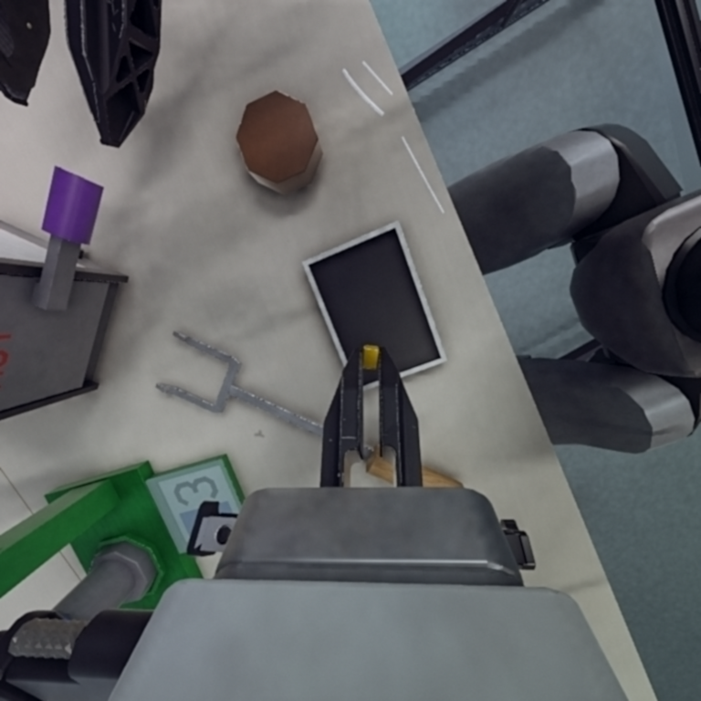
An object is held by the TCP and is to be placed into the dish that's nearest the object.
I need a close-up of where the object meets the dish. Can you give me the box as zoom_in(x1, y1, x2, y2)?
zoom_in(90, 110, 520, 540)
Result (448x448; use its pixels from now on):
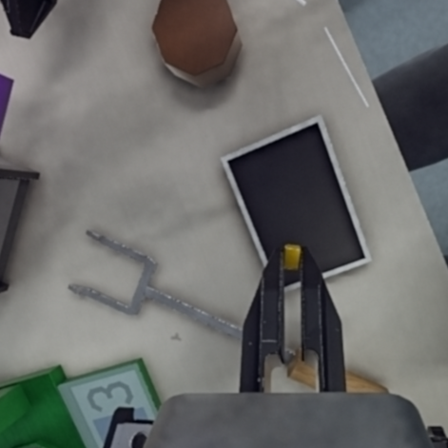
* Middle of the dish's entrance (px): x=297, y=210
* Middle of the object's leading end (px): x=292, y=255
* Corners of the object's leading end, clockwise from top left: x=285, y=244, x=301, y=245, x=298, y=266, x=283, y=264
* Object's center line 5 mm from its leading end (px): x=291, y=257
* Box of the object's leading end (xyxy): [283, 244, 301, 266]
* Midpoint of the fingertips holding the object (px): x=291, y=250
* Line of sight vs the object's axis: 12 degrees
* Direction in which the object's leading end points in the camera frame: [0.08, -0.19, 0.98]
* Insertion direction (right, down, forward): [0.07, -0.17, 0.98]
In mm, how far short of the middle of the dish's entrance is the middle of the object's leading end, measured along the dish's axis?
Can't tell exactly when looking along the axis: roughly 28 to 47 mm. A look from the side would help.
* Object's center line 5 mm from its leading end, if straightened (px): x=292, y=257
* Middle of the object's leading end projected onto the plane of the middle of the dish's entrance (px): x=291, y=245
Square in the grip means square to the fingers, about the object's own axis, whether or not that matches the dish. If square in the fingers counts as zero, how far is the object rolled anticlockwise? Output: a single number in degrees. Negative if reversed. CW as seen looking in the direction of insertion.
-9
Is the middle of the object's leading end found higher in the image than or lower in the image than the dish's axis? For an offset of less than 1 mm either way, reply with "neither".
Lower
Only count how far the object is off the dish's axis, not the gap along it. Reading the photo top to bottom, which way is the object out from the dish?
Toward the bottom
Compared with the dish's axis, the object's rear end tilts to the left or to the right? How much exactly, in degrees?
Left, 1 degree
